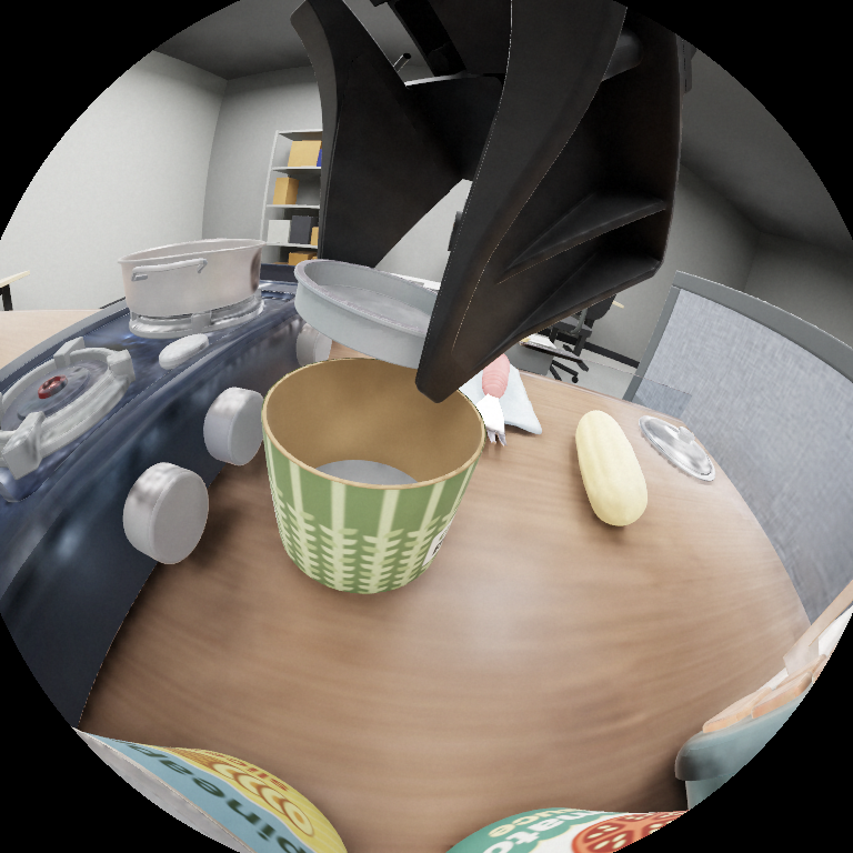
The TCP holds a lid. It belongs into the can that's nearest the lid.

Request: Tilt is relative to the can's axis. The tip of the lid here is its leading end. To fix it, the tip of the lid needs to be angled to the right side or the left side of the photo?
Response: It needs to be angled to the right side.
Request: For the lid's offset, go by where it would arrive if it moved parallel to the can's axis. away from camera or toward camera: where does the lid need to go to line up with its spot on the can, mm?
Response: toward camera, 24.2 mm
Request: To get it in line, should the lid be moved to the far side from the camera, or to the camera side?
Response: To the camera side, 24.2 mm.
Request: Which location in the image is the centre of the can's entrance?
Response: (376, 405)
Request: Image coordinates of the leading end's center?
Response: (384, 323)
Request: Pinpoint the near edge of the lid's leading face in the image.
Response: (377, 359)
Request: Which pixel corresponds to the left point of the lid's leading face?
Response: (298, 295)
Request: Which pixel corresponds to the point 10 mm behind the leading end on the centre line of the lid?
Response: (395, 294)
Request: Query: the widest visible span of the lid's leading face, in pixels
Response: 183
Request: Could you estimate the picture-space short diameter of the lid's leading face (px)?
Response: 58
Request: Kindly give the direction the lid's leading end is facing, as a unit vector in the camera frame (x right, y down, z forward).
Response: [-0.39, 0.76, 0.52]
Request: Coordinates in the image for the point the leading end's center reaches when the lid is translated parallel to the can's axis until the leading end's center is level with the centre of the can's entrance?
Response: (377, 367)
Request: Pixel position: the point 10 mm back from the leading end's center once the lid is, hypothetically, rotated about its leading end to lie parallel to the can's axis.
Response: (389, 293)
